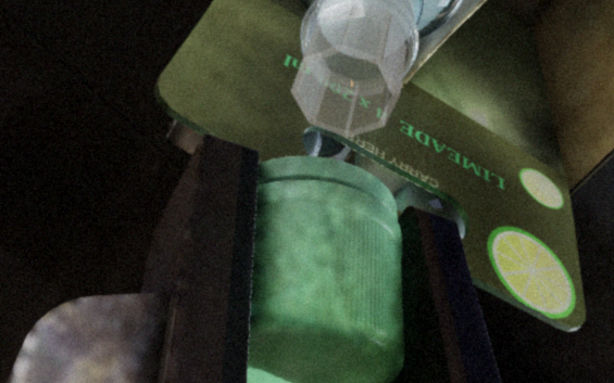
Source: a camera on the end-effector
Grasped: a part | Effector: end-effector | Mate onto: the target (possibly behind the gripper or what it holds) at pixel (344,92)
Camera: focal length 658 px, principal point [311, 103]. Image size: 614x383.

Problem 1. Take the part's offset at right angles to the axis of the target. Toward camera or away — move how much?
2 mm away from the camera.
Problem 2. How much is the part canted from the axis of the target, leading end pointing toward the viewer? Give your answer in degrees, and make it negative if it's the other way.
10.5
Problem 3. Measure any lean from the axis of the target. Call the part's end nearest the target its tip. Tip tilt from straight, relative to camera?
10.5° toward the camera.
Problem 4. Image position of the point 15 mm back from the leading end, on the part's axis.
[302, 308]
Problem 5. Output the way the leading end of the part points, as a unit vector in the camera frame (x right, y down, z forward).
[0.05, -0.72, 0.70]
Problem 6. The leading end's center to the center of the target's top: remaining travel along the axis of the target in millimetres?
35 mm
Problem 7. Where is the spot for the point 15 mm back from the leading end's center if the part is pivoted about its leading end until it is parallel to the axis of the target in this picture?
[286, 292]
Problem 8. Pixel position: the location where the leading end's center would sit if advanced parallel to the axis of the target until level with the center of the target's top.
[344, 83]
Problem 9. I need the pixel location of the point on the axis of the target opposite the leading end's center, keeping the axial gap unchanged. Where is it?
[309, 220]
